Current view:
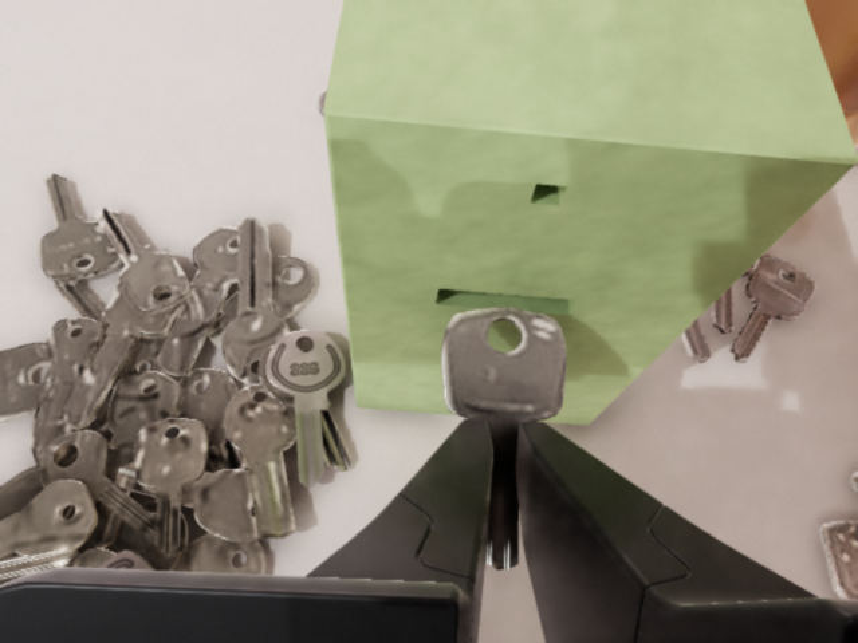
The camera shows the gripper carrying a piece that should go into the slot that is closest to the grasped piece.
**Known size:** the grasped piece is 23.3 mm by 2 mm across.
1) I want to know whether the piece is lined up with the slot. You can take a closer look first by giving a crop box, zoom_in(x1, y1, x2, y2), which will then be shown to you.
zoom_in(300, 180, 760, 640)
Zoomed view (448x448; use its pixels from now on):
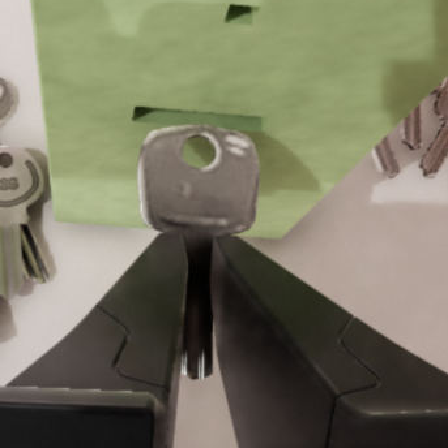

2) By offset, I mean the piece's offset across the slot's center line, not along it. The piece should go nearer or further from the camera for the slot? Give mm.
Further, 4.4 mm.

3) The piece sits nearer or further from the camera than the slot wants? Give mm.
Nearer, 4.4 mm.

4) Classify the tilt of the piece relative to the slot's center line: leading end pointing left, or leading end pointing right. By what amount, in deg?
Right, 1°

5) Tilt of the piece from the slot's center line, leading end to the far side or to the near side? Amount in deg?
Near side, 16°

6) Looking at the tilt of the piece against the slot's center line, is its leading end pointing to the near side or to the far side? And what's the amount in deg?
Near side, 16°

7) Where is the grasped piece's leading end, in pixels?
(199, 124)

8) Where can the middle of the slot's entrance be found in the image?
(200, 119)

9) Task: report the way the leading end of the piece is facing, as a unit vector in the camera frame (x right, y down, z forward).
[0.04, -0.98, 0.19]

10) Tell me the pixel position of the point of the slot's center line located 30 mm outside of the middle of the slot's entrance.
(201, 264)

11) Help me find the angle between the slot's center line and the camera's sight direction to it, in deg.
61°

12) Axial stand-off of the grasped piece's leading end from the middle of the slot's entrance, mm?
3.6 mm

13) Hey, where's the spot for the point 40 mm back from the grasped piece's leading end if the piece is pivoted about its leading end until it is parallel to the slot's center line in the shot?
(199, 339)

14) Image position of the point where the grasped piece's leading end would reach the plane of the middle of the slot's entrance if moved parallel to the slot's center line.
(199, 108)

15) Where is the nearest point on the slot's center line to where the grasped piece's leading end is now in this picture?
(200, 135)

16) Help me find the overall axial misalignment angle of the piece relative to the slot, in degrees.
16°
